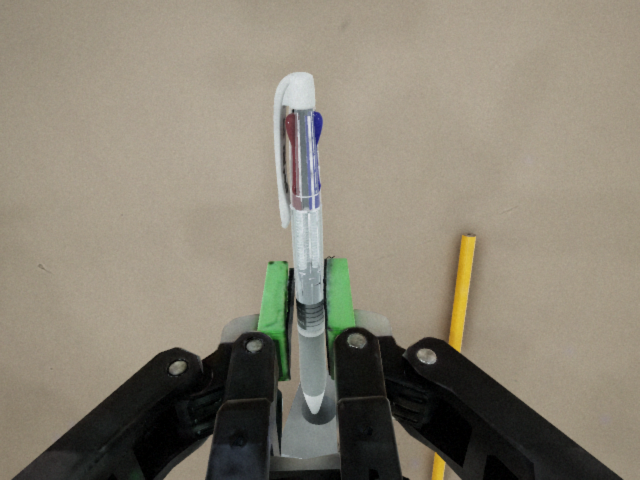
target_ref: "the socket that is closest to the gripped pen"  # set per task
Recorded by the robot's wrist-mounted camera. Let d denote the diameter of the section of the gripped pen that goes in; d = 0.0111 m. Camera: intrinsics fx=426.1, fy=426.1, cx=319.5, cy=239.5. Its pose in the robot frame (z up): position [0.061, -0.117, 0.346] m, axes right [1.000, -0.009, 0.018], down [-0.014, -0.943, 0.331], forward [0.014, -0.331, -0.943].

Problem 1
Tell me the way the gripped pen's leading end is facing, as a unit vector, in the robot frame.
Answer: [0.02, -0.98, -0.21]

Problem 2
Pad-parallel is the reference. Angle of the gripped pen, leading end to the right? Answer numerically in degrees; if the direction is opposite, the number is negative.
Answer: 0

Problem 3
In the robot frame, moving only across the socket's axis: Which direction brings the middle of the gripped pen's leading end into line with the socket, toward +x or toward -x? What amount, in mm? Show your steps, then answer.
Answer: Move to the right ≈ 1.9 mm, along [1.00, 0.00, 0.00]
Move further from the camera ≈ 1.7 mm, along [0.00, 0.21, -0.98]
x: 1.9 × 1.0 + 1.7 × 0.0 = 1.9 mm
=> +x, 1.9 mm

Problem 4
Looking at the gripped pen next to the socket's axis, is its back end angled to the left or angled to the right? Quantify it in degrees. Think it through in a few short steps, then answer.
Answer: Leading end at [314, 411]
50 mm back along its center line: [311, 328]
If it were straight, that would be at [313, 328]
The difference has a component of 2.0 px to the left
At about 2.58 px/mm, that's 2.0 / 2.58 = 0.8 mm
Its back end leans asin(0.8 / 50) = 1° that way, so its leading end points to the right
=> left, 1°

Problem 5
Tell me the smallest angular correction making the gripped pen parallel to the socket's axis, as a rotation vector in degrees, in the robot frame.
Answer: [0, 0, -1]

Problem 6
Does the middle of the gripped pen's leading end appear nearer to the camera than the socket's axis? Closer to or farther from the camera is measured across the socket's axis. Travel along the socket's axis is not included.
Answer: yes

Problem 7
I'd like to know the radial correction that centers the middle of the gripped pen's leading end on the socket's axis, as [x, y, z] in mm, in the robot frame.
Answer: [1.9, 0.4, -1.7]

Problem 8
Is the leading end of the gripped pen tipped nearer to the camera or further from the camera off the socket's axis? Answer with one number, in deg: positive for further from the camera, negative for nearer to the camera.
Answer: 0

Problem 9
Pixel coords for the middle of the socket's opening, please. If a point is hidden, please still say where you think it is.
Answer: [318, 409]

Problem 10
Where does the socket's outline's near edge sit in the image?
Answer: [319, 424]

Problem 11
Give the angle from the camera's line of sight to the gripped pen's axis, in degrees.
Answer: 37°

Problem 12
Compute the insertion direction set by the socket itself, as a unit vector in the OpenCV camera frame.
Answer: [0.00, 0.85, 0.52]

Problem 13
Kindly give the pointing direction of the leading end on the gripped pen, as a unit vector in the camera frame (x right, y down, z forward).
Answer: [0.02, 0.85, 0.52]

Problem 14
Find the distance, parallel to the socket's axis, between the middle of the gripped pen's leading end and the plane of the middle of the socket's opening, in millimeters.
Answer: 1.0 mm

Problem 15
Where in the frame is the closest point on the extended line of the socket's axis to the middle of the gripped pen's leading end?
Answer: [318, 407]
